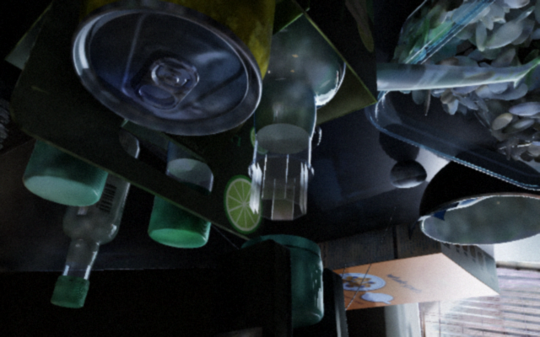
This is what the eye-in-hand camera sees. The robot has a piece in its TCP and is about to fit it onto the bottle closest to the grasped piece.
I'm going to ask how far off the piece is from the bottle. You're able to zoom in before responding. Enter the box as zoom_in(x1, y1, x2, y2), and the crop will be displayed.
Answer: zoom_in(210, 130, 350, 270)
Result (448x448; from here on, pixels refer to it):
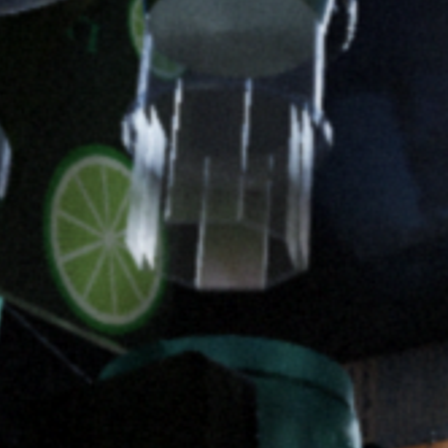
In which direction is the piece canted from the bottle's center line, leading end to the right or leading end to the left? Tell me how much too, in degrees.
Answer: left, 3°
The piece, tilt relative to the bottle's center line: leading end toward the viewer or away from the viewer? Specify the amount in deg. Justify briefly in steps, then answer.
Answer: If it were straight, the piece would be seen about 71° from end-on
It's seen about 68° from end-on
Its rear end leans 71 - 68 = 3° toward the viewer, so its leading end points away from the viewer
So: away, 3°
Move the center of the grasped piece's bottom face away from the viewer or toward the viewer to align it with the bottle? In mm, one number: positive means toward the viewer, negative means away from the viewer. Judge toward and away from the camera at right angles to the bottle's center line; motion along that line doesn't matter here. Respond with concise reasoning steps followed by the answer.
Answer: Leading end at (224, 387), bottle at (217, 255)
Gap along the axis ≈ 18.5 mm
Pushed straight on, it lands at (236, 218)
Its miss has a component of 38.8 px toward the viewer
Scale that way ≈ 3.9 px/mm
Offset = 38.8 / 3.9 = 9.9 mm
So: -9.9
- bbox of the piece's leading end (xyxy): [98, 334, 352, 432]
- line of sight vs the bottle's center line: 66°
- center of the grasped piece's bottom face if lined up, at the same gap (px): (205, 416)
